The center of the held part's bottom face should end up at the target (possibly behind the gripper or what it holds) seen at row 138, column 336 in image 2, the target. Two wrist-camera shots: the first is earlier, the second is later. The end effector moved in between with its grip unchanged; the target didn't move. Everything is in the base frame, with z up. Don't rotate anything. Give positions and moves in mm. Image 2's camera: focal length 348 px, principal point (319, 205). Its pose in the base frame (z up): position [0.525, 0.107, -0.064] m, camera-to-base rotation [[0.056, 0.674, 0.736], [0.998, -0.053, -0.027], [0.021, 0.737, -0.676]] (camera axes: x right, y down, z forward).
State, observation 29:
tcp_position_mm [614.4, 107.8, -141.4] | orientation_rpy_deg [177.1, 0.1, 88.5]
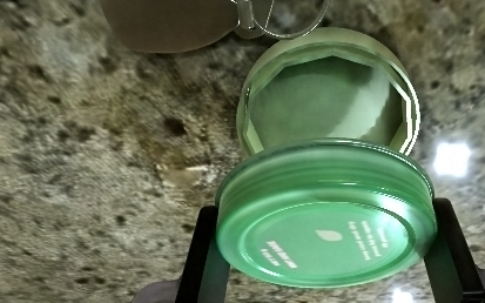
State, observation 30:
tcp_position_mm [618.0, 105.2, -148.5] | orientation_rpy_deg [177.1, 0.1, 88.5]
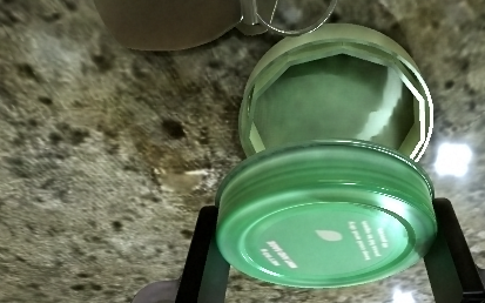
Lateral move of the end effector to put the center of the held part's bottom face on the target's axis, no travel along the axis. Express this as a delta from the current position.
[-15.0, 5.3, 0.0]
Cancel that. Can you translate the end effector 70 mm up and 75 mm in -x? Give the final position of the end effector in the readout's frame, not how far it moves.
[543.0, 105.2, -78.5]
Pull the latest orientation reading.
[177.1, 0.1, 88.5]
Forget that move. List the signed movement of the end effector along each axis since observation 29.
[3.6, -2.6, -7.1]
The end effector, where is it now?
[618.0, 105.2, -148.5]
